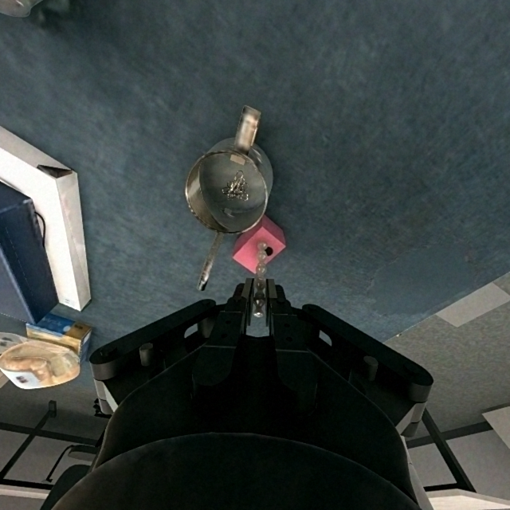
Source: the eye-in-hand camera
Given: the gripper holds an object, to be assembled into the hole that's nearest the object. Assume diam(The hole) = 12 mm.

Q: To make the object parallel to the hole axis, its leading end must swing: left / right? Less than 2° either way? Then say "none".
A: Left

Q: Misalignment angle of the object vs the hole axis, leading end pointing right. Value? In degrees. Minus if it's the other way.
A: 3

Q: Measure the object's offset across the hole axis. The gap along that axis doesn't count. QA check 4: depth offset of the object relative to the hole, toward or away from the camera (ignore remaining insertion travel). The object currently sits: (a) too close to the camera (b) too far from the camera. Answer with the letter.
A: a

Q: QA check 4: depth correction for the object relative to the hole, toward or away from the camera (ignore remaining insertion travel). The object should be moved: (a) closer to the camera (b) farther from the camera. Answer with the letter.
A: b

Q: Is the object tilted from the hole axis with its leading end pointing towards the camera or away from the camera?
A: Towards

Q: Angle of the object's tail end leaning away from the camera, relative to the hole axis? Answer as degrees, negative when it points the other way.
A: 18

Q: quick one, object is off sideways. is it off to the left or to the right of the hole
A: to the left

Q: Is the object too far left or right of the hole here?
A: left
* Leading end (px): [262, 243]
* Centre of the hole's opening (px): [267, 251]
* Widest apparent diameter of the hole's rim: 11 px
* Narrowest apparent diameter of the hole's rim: 9 px
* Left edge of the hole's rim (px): [262, 251]
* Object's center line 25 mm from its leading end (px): [261, 262]
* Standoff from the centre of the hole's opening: 2.0 mm
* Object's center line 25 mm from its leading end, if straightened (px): [262, 256]
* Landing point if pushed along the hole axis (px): [262, 242]
